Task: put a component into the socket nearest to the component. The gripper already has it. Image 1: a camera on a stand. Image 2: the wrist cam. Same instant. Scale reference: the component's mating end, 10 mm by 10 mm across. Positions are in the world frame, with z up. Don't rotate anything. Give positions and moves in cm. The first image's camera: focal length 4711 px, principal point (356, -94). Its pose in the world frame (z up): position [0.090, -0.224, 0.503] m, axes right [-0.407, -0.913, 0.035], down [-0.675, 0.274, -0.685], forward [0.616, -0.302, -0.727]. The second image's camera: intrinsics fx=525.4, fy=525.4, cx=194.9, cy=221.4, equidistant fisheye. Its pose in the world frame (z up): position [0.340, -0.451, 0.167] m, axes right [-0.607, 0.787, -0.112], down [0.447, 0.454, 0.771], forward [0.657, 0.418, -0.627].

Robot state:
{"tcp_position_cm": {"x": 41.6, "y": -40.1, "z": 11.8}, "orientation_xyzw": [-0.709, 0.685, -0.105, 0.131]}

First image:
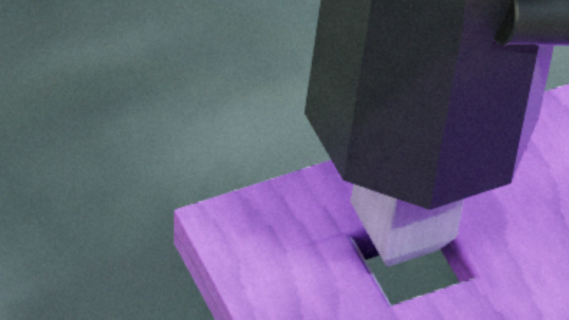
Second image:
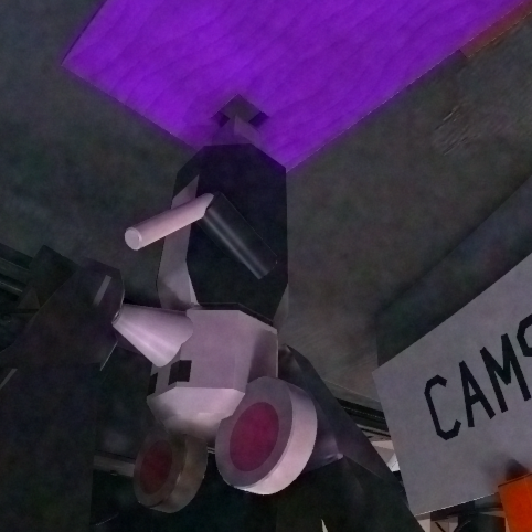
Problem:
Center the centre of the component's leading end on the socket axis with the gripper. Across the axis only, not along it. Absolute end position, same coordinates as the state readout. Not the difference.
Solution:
{"x": 41.4, "y": -40.2, "z": 11.8}

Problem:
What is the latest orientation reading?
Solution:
[-0.709, 0.685, -0.105, 0.131]
